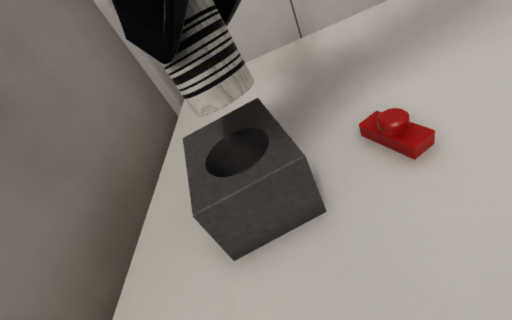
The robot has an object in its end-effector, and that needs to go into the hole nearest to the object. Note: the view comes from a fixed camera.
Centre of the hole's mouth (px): [236, 150]
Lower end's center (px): [224, 97]
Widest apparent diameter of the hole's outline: 70 px
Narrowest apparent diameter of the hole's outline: 39 px

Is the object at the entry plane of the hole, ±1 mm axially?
No
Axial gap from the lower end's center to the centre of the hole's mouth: 27.7 mm
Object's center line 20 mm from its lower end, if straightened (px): [204, 61]
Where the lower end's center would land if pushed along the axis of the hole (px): [246, 138]

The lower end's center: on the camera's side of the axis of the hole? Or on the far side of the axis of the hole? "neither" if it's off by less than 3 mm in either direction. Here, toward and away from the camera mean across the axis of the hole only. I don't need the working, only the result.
Far side

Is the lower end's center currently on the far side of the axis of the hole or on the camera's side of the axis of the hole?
Far side

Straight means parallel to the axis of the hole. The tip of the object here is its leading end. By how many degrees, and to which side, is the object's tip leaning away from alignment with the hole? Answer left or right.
2 degrees, right

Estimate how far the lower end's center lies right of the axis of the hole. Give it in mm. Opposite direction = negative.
+8.3

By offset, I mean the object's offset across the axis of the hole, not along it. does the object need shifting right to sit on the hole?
no

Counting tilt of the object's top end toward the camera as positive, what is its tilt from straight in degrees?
-11°

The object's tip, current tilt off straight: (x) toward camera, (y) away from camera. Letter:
x
